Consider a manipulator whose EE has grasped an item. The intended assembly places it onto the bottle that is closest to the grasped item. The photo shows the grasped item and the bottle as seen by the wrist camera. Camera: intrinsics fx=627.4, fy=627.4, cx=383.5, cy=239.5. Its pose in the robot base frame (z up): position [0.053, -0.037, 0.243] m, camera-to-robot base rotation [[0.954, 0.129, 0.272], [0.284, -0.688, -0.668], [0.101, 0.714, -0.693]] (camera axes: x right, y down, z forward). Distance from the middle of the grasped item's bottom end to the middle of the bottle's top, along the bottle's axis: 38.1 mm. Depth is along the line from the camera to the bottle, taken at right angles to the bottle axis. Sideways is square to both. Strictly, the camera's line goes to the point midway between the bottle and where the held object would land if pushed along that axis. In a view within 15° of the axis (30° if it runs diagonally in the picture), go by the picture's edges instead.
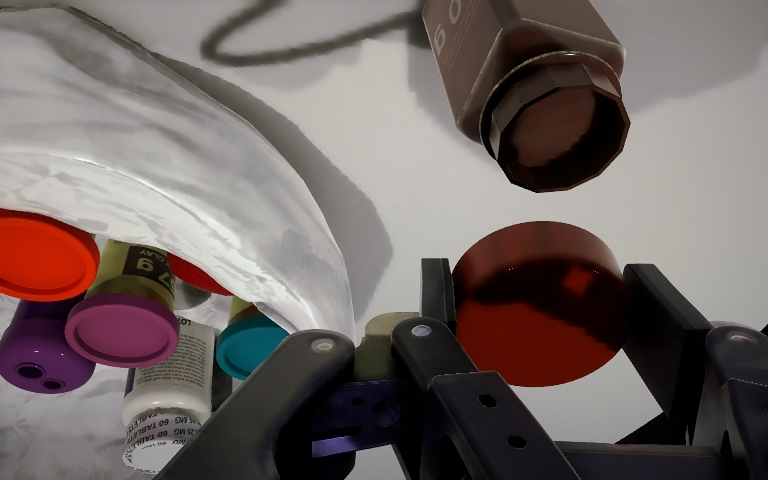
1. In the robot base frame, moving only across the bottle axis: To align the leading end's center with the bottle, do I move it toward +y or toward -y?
+y
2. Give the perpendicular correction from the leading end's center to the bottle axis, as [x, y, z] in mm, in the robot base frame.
[10.4, 21.3, 0.0]
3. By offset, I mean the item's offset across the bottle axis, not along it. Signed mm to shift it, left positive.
-22 mm
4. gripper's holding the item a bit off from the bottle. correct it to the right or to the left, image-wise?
to the right
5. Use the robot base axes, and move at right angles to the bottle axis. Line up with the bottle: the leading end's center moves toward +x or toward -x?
+x
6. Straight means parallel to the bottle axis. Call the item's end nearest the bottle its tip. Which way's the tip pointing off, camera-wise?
Away from the camera.
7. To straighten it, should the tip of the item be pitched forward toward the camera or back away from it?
The tip should be pitched forward toward the camera.
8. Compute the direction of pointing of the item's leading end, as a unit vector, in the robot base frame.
[0.19, -0.14, -0.97]
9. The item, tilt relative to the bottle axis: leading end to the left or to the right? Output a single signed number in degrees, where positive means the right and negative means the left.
2.9
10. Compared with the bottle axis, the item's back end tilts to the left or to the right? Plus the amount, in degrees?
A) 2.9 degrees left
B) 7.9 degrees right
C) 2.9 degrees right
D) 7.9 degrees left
A
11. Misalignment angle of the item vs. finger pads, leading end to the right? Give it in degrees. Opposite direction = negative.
0.1
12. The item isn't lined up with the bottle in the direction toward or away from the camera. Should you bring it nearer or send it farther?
Nearer
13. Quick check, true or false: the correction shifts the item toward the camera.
True
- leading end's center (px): (532, 290)
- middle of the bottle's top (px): (563, 143)
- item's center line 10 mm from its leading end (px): (538, 316)
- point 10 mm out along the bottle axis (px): (574, 165)
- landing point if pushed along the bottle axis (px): (499, 193)
